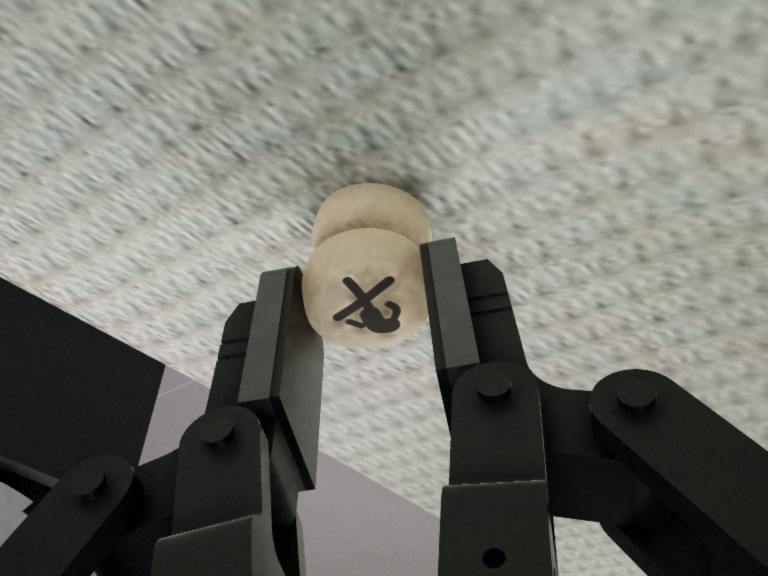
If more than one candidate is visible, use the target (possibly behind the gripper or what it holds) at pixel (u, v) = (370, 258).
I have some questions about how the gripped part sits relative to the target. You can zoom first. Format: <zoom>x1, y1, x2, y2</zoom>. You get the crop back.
<zoom>260, 130, 490, 360</zoom>
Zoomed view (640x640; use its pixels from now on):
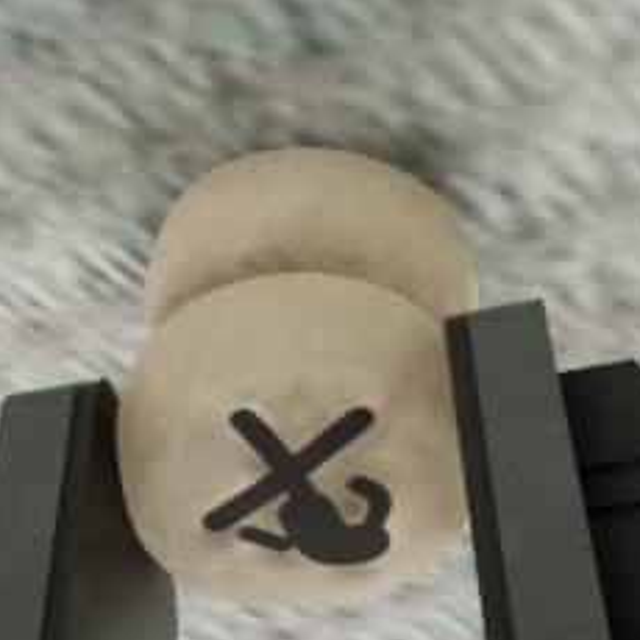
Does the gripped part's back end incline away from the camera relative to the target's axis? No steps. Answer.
No
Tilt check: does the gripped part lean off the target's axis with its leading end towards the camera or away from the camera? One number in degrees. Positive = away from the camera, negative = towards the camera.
8
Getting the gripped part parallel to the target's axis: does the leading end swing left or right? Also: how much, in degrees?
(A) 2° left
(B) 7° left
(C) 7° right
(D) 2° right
C
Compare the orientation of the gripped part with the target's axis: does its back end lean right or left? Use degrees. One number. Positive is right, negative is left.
7
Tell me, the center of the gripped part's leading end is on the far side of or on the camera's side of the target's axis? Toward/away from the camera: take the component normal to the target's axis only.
Camera's side
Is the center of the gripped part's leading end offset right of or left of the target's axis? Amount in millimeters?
Left, 0.5 mm
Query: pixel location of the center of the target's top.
(306, 356)
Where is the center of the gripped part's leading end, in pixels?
(295, 391)
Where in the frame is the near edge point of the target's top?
(317, 249)
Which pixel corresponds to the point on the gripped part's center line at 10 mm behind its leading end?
(301, 495)
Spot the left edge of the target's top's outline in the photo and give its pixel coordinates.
(146, 338)
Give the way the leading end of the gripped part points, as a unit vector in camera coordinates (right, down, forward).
[-0.06, -0.71, 0.70]
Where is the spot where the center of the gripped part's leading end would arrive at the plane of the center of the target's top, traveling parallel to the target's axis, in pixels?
(304, 304)
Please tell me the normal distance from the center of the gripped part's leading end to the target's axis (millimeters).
5.9 mm
